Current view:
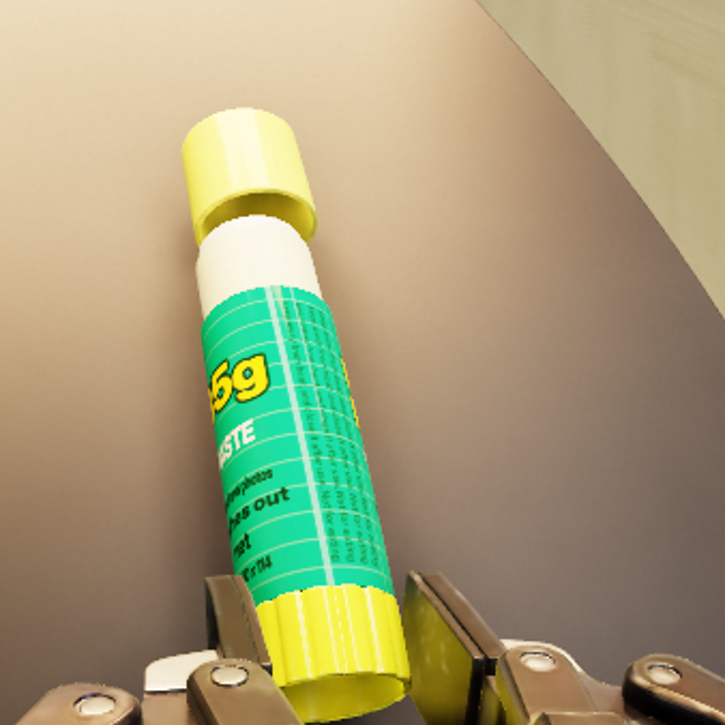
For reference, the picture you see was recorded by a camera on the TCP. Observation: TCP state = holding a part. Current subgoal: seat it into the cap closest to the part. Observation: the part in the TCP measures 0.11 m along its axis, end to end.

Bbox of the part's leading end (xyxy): [198, 213, 302, 285]
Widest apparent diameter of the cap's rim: 114 px
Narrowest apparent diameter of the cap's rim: 71 px
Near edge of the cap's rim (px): (249, 193)
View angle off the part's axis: 47°
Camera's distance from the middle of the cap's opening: 23.8 cm

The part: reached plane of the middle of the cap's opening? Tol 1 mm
No
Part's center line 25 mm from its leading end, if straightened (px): (267, 336)
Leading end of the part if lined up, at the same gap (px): (262, 256)
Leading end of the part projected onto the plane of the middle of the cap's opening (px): (245, 224)

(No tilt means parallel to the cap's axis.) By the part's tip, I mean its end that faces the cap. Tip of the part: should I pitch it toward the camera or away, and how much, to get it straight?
Toward, 4°

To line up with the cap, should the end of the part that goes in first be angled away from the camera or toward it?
toward

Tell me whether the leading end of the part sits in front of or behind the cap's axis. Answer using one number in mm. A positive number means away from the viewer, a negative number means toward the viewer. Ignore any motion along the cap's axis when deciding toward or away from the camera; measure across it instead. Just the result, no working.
-2.9

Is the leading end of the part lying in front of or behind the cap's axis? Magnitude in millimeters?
2.9 mm in front
